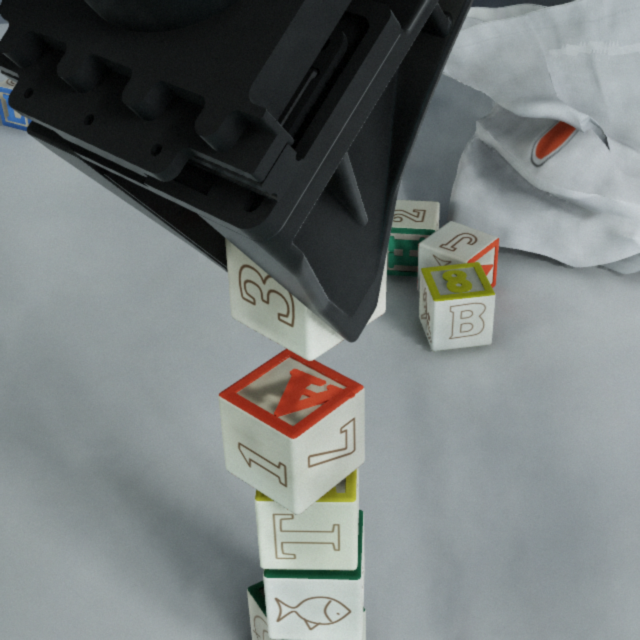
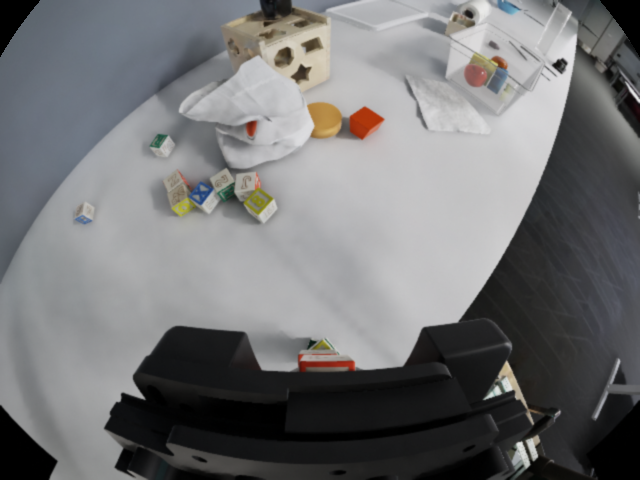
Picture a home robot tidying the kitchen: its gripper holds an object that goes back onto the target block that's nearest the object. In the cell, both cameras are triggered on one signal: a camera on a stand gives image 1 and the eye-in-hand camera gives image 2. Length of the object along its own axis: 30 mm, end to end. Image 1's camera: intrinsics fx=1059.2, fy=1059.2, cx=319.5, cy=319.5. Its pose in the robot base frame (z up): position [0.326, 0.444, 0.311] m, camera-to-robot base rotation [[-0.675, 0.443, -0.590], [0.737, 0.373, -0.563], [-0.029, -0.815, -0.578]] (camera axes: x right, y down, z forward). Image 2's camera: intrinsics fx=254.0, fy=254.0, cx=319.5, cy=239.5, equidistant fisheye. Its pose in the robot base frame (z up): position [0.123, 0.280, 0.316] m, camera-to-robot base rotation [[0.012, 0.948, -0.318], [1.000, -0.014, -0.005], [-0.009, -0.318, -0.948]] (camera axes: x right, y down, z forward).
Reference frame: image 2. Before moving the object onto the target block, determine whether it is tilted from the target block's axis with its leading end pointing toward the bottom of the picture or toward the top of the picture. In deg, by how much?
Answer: 0 degrees
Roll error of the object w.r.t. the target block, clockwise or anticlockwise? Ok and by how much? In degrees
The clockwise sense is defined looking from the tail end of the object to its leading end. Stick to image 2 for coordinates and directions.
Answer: 1 degree clockwise
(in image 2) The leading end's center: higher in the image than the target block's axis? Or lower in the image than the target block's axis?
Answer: higher
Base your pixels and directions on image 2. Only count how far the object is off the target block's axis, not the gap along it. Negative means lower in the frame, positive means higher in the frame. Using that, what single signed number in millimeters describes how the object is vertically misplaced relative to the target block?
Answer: +2.8 mm
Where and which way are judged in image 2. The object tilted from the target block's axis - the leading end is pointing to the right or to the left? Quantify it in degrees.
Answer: 1 degree left
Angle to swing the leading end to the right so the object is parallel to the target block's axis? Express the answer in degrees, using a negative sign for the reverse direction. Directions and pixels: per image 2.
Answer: 1
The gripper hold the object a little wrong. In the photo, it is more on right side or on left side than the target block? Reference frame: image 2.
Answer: Right side
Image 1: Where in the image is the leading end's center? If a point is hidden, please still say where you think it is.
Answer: (308, 316)
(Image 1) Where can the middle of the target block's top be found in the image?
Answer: (291, 389)
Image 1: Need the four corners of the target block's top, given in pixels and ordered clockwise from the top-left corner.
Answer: (215, 393), (289, 344), (367, 385), (293, 440)
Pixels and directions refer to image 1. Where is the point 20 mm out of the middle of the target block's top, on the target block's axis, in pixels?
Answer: (288, 332)
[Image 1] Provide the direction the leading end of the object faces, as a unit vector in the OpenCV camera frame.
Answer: [0.02, 0.81, 0.58]
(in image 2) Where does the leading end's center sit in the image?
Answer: (325, 376)
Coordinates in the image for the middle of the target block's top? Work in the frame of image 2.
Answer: (318, 373)
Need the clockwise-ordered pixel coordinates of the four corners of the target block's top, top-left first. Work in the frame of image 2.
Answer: (297, 353), (338, 353), (339, 391), (298, 391)
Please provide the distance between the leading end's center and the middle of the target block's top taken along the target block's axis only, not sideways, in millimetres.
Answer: 26.3
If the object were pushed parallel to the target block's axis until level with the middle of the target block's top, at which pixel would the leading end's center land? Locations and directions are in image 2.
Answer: (325, 369)
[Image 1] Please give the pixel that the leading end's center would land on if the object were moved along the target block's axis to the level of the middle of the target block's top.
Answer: (311, 392)
